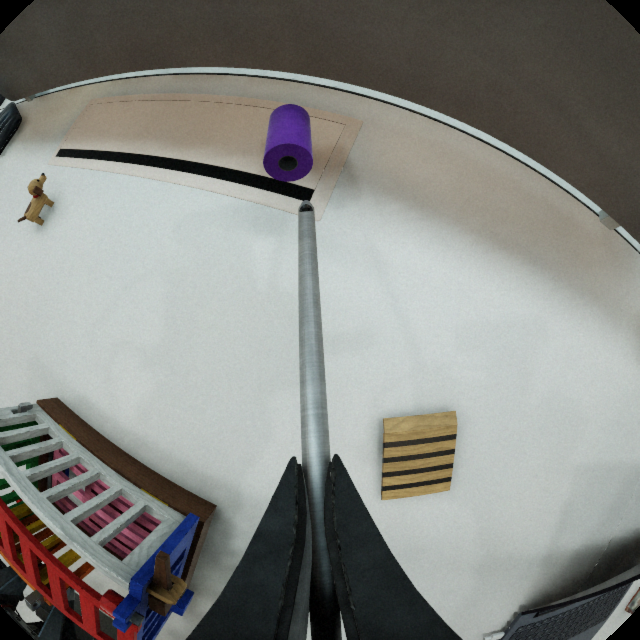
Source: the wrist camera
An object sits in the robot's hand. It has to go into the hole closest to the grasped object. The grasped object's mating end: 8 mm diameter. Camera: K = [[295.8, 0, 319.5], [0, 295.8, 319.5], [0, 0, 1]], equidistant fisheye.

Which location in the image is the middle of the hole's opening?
(288, 163)
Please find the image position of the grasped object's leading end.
(306, 203)
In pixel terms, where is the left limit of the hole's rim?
(279, 163)
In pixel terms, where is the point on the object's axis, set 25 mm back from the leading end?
(307, 233)
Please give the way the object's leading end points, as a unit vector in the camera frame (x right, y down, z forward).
[-0.05, -0.82, 0.57]
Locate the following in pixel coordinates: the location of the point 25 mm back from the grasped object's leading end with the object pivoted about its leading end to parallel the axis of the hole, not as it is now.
(307, 240)
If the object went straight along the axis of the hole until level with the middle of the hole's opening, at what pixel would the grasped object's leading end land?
(304, 164)
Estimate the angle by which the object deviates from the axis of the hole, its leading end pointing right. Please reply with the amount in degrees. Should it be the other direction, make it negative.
0.7
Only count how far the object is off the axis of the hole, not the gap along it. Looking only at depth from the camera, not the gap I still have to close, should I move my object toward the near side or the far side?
Toward the near side.
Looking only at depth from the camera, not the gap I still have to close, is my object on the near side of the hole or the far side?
It's on the far side.
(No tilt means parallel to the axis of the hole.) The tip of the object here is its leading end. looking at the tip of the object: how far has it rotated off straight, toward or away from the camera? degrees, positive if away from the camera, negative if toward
+10.7°
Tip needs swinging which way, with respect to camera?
Toward the camera.
